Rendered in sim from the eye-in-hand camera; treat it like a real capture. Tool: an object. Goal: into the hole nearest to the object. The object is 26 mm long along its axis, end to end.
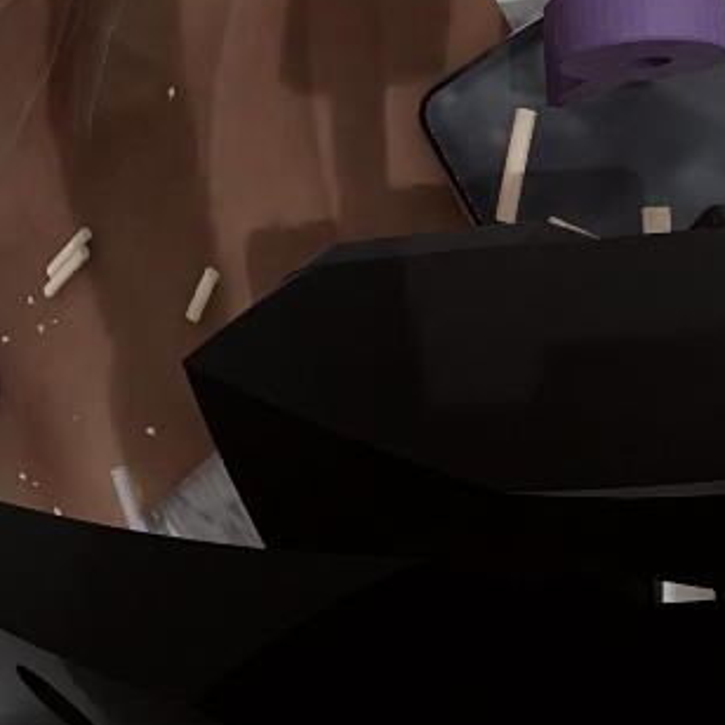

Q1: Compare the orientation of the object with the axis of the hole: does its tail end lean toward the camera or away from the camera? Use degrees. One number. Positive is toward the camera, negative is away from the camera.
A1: 0
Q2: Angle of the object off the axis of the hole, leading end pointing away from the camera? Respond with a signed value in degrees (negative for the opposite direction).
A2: 0
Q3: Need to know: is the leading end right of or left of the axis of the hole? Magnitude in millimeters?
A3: 0 mm
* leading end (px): x=655, y=207
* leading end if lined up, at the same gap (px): x=656, y=207
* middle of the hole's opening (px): x=645, y=62
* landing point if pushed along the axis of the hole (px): x=644, y=60
